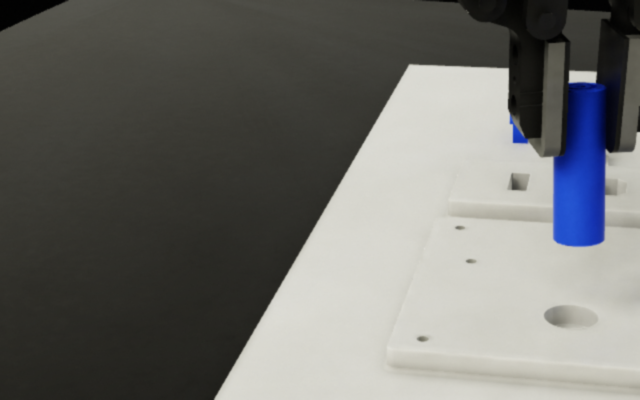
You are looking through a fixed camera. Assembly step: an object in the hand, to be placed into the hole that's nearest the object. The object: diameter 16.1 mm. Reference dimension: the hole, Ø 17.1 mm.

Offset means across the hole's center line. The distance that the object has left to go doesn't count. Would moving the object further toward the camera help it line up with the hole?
Yes
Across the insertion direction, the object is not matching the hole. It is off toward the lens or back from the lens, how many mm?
Back from the lens, 1.4 mm.
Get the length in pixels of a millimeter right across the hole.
3.1
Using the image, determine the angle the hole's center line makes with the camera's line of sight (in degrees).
64
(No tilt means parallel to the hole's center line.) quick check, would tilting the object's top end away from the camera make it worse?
yes
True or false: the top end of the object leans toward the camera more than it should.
False
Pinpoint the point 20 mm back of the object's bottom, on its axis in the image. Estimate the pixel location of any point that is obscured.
(579,178)
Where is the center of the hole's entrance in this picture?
(571,316)
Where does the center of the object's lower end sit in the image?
(578,240)
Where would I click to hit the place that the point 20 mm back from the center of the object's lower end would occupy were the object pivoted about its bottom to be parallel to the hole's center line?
(581,181)
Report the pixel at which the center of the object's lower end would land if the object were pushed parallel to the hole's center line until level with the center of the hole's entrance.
(575,314)
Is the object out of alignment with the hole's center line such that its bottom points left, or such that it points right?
Right
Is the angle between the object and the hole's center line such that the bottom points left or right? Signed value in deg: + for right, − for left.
2
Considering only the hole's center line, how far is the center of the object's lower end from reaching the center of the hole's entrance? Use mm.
26.3 mm
